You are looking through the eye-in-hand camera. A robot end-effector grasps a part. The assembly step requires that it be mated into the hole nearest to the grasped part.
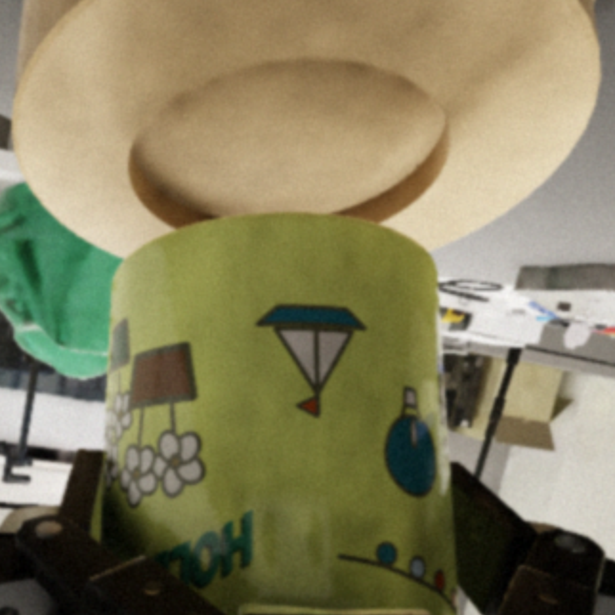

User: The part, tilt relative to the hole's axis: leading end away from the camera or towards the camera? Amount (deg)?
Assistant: towards, 0.9 deg

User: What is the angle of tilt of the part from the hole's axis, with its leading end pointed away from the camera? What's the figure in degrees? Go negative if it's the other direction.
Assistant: -0.9

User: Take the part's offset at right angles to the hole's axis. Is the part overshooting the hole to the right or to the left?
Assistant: left

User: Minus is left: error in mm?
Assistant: -4.1 mm

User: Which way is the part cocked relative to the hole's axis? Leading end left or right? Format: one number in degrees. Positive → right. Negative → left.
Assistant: 0.1

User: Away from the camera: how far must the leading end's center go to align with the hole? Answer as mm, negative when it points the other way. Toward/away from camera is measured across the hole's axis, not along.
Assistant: -0.4
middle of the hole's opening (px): (281, 175)
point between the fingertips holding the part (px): (258, 469)
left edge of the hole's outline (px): (132, 186)
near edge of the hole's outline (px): (283, 59)
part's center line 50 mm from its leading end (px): (268, 471)
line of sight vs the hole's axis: 57.4 deg
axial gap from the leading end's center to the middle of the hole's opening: 32.9 mm
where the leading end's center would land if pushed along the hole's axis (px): (267, 177)
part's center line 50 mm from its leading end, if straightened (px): (269, 471)
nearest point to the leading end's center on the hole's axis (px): (283, 286)
